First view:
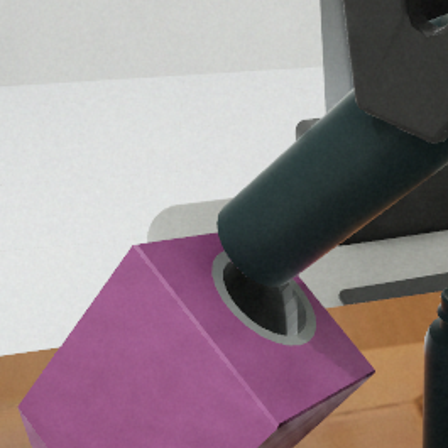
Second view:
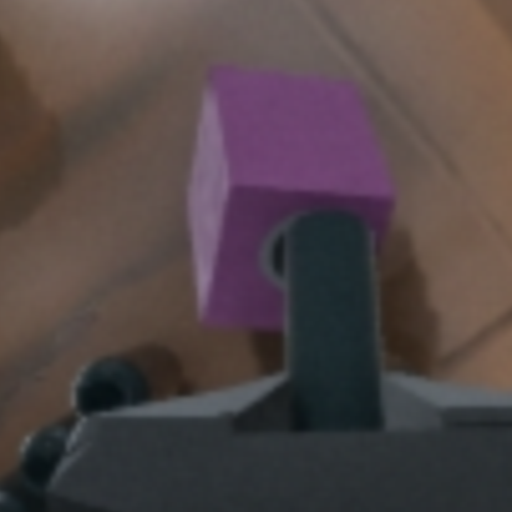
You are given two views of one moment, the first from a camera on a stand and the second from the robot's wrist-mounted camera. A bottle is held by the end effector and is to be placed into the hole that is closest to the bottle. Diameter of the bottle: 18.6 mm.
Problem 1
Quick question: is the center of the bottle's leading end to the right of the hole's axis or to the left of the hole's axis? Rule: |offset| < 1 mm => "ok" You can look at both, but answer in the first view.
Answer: Left
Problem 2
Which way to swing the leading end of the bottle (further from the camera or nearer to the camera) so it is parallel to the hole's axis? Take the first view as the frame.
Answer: Nearer
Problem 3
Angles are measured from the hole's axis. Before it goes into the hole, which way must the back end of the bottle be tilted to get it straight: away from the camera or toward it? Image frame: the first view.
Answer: The back end must be tilted 9° away from the camera.
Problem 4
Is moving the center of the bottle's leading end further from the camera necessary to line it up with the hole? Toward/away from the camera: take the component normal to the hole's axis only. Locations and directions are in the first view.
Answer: No
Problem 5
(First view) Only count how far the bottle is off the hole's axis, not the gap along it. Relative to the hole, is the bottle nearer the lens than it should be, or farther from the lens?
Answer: Farther
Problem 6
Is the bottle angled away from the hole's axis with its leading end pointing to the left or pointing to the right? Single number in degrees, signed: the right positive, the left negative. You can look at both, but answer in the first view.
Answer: -9
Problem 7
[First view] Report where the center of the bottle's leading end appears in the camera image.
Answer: [255, 245]
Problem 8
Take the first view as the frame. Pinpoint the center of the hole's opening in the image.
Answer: [266, 296]
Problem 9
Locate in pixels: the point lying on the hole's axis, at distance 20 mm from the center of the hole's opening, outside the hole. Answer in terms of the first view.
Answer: [328, 226]
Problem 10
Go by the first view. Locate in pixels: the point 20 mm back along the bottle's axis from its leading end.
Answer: [323, 189]
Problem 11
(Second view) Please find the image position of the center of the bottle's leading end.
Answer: [328, 236]
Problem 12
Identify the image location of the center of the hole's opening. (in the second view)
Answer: [314, 253]
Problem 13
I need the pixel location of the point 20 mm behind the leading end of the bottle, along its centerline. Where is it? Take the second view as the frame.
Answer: [332, 309]
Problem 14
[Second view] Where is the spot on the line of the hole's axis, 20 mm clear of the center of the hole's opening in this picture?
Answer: [329, 312]
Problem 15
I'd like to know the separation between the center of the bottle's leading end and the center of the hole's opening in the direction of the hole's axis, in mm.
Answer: 5.0 mm
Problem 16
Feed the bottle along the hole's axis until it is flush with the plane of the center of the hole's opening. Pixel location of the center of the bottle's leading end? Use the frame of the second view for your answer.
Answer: [325, 222]
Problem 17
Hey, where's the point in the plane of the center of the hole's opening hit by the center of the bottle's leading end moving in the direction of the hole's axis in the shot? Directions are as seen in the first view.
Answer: [241, 262]
